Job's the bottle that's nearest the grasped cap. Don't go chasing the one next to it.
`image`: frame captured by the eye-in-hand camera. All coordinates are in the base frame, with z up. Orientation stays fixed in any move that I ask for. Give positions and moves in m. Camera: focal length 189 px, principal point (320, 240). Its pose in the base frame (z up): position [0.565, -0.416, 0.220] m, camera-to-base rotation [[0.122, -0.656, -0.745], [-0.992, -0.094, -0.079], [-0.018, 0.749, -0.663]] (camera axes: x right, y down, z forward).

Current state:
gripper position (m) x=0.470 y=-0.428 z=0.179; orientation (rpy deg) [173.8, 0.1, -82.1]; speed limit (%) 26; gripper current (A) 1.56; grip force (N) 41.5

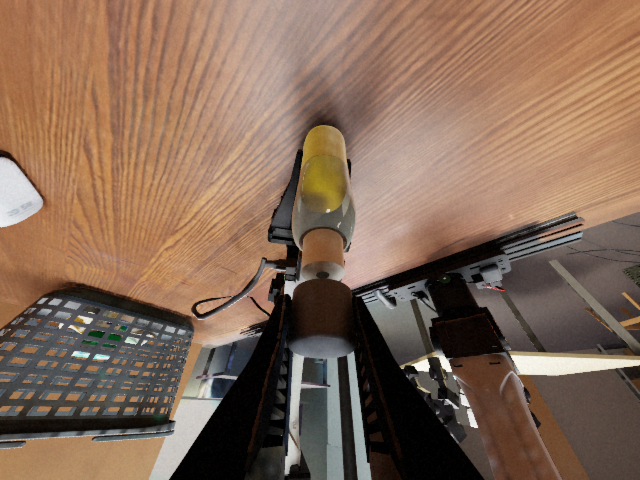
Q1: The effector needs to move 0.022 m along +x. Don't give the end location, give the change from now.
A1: x=0.022 y=0.000 z=0.000
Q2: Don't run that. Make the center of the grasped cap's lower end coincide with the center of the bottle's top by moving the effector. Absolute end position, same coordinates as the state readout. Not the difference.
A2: x=0.469 y=-0.428 z=0.166
